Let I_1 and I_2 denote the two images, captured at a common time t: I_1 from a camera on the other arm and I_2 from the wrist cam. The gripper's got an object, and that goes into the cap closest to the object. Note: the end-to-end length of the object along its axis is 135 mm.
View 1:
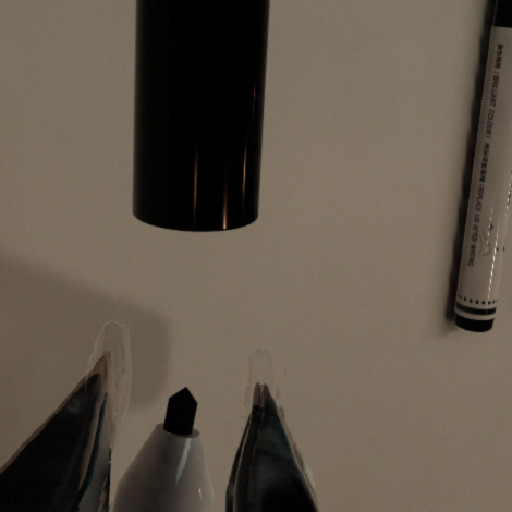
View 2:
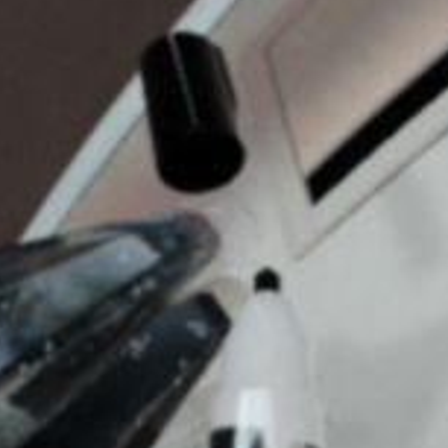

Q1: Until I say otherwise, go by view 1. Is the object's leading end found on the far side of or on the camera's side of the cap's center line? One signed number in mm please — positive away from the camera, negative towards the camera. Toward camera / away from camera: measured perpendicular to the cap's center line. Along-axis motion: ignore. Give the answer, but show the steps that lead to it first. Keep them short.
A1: View 1: leading end at (186, 386), cap at (195, 213)
View 2: leading end at (267, 266), cap at (201, 162)
Let g be the gap along the axis, d the offset away from view 1's camera, and s the offset to the right in view 1
s ≈ -0.4 mm
In view 1 it looks 23.1 mm out along the axis: 0.96 g - 0.27 d = 23.1
In view 2 it looks 6.1 mm across the axis (right is positive): 1.0 d + 0.05 s = 6.1
Solving: g = 25.8 mm, d = 6.1 mm
So: 6.1
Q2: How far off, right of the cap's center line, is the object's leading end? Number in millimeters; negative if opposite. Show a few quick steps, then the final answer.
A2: Leading end at (186, 386), cap at (195, 213)
Gap along the axis ≈ 25.8 mm
Pushed straight in, it lands at (192, 200)
Its miss has a component of 3.2 px left
Scale that way ≈ 8.15 px/mm
Offset = 3.2 / 8.15 = 0.4 mm
So: -0.4
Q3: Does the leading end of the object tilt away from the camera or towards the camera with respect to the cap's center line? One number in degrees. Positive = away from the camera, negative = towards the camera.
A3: 12
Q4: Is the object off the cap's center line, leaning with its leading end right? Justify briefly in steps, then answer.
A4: Leading end at (186, 386)
10 mm back along its center line: (172, 459)
If it were straight, that would be at (183, 453)
The difference has a component of 11.4 px left
At about 7.43 px/mm, that's 11.4 / 7.43 = 1.5 mm
Its rear end leans asin(1.5 / 10) = 9° that way, so its leading end points right
So: yes
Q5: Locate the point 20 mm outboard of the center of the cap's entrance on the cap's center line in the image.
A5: (189, 366)
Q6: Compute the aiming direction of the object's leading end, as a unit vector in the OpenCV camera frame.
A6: [0.19, -0.98, -0.03]
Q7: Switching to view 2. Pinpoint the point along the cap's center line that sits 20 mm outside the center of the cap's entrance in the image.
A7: (220, 245)
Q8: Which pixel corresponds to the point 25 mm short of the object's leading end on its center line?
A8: (266, 421)
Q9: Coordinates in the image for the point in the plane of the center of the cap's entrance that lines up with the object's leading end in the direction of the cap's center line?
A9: (237, 156)
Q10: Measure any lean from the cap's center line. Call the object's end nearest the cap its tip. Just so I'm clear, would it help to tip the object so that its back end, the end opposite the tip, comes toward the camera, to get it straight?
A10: Yes
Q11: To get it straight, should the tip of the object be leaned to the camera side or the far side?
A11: Lean it 8° to the far side.
